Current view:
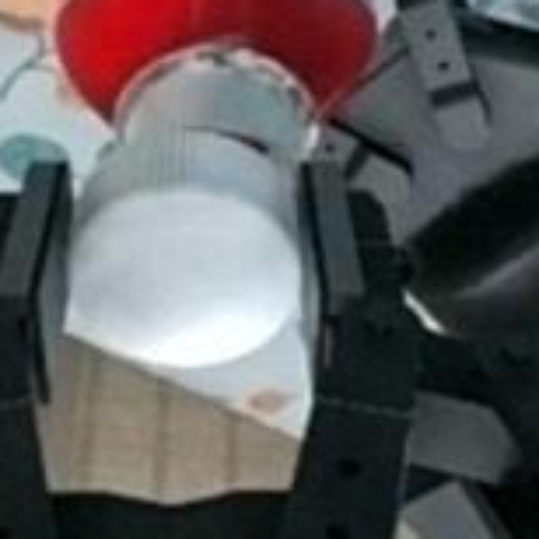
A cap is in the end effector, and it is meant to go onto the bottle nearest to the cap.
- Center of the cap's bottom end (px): (186, 222)
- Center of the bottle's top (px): (214, 191)
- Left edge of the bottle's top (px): (125, 190)
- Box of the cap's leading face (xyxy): [74, 128, 298, 307]
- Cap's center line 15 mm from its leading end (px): (184, 277)
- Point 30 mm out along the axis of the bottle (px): (214, 319)
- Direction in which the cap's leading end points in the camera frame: [-0.02, -0.52, 0.85]
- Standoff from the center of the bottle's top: 7.5 mm
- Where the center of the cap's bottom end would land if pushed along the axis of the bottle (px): (187, 193)
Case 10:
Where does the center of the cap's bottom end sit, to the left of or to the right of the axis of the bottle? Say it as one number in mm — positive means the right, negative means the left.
-5.2
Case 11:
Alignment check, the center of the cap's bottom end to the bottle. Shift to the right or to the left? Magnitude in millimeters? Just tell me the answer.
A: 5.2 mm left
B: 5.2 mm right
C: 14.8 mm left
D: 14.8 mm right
B
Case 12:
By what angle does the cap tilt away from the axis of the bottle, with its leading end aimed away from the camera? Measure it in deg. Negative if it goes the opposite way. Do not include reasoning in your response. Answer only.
+9
